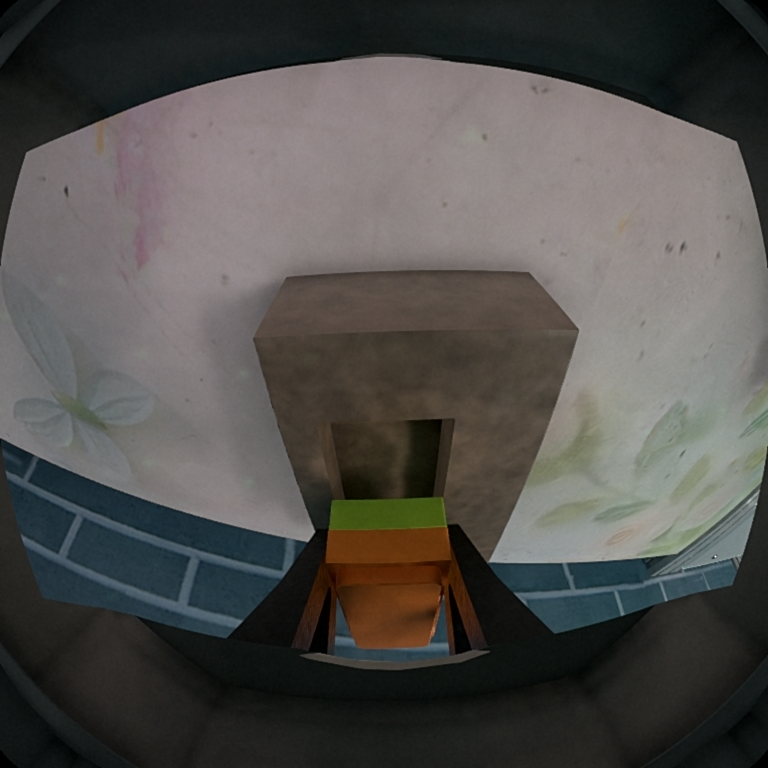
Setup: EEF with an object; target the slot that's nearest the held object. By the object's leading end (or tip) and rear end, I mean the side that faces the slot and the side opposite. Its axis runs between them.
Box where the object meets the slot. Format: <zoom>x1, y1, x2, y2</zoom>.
<zoom>190, 340, 510, 660</zoom>
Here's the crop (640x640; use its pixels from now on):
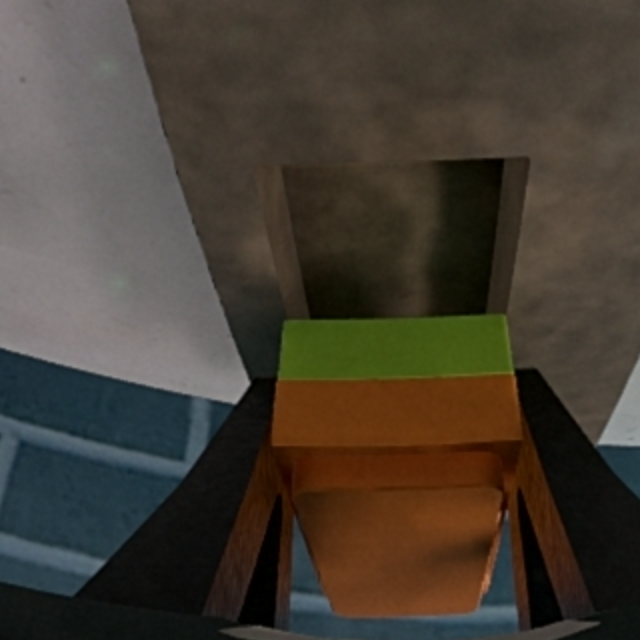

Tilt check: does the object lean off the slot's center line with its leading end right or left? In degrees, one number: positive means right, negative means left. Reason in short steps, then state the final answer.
Leading end at (400, 432)
20 mm back along its center line: (402, 540)
If it were straight, that would be at (402, 544)
The difference has a component of 0.8 px left
At about 6.55 px/mm, that's 0.8 / 6.55 = 0.1 mm
Its rear end leans asin(0.1 / 20) = 0° that way
Answer: 0

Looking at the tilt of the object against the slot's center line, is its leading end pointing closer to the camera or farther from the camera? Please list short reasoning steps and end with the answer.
Leading end at (400, 432)
20 mm back along its center line: (402, 540)
If it were straight, that would be at (402, 544)
The difference has a component of 3.4 px closer to the camera
At about 1.66 px/mm, that's 3.4 / 1.66 = 2.0 mm
Its rear end leans asin(2.0 / 20) = 6° that way, so its leading end points farther from the camera
Answer: Farther

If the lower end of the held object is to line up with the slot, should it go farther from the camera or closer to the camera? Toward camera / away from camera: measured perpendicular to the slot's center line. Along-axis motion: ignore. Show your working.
Leading end at (400, 432), slot at (397, 319)
Gap along the axis ≈ 5.7 mm
Pushed straight in, it lands at (399, 403)
Its miss has a component of 83.1 px farther from the camera
Scale that way ≈ 3.07 px/mm
Offset = 83.1 / 3.07 = 27.1 mm
Answer: Closer
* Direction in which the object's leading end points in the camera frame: [-0.01, -0.54, 0.84]
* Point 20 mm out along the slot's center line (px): (400, 446)
